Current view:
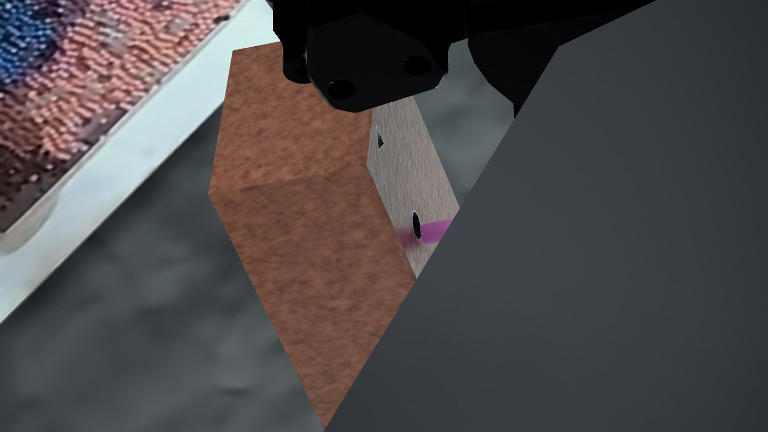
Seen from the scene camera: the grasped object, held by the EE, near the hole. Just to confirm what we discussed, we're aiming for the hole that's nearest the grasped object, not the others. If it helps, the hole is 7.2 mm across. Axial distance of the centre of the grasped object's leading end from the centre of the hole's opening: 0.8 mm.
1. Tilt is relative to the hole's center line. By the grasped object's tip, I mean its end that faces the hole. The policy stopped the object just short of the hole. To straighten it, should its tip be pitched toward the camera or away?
Its tip should be pitched away from the camera.
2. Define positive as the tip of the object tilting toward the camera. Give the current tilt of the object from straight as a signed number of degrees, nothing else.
5
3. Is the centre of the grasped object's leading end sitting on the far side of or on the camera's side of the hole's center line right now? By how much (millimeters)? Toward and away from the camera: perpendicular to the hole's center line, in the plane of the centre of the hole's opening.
far side, 0.9 mm
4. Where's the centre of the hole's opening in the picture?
(416, 225)
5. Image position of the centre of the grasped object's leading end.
(422, 234)
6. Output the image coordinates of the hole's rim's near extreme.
(413, 226)
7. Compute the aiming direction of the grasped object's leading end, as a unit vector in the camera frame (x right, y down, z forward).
[-0.97, 0.18, 0.18]
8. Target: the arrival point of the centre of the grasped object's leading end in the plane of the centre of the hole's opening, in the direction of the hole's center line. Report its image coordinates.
(419, 235)
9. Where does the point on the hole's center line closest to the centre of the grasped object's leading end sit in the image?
(419, 225)
